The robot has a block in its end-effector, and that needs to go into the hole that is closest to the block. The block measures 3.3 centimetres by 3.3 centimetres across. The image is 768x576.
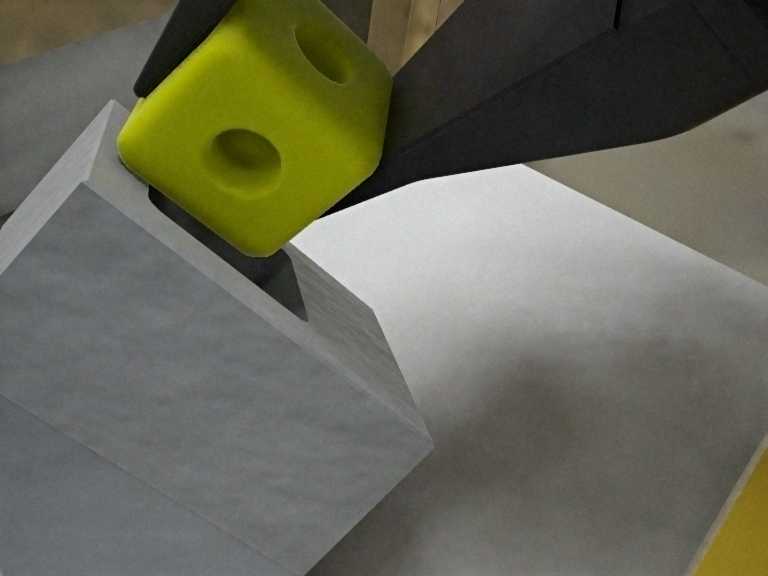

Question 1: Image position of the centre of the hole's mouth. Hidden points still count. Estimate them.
(228, 231)
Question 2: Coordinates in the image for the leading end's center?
(205, 164)
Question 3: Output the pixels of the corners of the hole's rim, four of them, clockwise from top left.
(154, 145), (289, 254), (310, 327), (147, 201)
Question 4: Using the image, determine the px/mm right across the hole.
5.5
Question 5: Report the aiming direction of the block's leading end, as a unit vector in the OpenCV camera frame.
[-0.70, 0.49, 0.52]
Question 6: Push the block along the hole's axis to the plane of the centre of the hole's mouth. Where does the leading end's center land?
(184, 187)
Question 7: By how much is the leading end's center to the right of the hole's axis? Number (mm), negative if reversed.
-11
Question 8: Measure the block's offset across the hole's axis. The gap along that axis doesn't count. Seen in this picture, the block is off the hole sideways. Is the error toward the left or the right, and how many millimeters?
Toward the left, 11 mm
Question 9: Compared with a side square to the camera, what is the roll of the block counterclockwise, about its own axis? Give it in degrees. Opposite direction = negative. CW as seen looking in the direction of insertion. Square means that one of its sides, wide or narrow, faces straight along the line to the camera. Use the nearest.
14
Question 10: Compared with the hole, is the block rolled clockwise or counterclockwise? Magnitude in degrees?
counterclockwise, 1°
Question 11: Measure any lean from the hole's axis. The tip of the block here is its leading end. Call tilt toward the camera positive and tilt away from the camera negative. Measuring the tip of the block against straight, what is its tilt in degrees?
-24°
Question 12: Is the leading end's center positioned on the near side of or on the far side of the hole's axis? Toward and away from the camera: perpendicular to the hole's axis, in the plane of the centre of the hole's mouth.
far side
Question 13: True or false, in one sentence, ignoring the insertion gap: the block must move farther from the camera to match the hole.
False, it must not move farther from the camera.
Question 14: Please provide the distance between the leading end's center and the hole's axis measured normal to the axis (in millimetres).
12 mm
